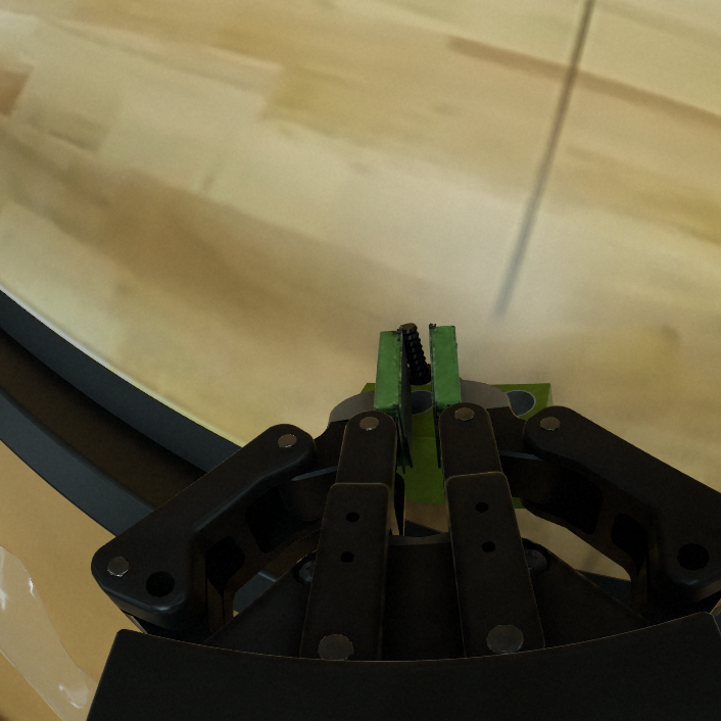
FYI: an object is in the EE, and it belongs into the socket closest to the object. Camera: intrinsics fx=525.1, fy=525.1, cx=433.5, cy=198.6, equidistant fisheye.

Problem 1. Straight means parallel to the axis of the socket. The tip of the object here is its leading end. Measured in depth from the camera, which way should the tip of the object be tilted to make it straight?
Away from the camera

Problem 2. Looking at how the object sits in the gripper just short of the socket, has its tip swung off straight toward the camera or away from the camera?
Its tip has swung 6° toward the camera.

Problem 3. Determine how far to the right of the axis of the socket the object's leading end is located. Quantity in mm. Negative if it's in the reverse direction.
3.7

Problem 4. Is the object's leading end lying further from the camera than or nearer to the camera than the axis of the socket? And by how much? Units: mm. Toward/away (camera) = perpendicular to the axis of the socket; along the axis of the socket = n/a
Nearer, 5.5 mm

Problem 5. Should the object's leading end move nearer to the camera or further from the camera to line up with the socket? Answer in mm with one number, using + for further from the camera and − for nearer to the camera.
5.5

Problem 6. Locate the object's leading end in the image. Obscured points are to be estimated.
(422,381)

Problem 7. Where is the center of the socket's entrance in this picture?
(416,402)

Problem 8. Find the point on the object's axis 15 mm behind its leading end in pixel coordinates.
(410,339)

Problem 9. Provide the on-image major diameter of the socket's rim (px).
38 px

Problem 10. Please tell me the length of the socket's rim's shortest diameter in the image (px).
22 px

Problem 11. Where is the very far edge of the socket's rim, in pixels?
(413,391)

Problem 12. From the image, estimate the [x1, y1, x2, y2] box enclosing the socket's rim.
[397, 390, 434, 414]

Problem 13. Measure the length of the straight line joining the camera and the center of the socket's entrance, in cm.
17.9 cm

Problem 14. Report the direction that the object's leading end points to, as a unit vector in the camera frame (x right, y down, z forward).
[0.23, 0.96, 0.15]

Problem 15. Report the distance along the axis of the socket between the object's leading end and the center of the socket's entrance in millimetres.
11.4 mm

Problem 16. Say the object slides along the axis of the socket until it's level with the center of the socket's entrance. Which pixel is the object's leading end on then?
(429,408)

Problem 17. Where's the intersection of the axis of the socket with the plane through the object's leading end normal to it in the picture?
(408,375)
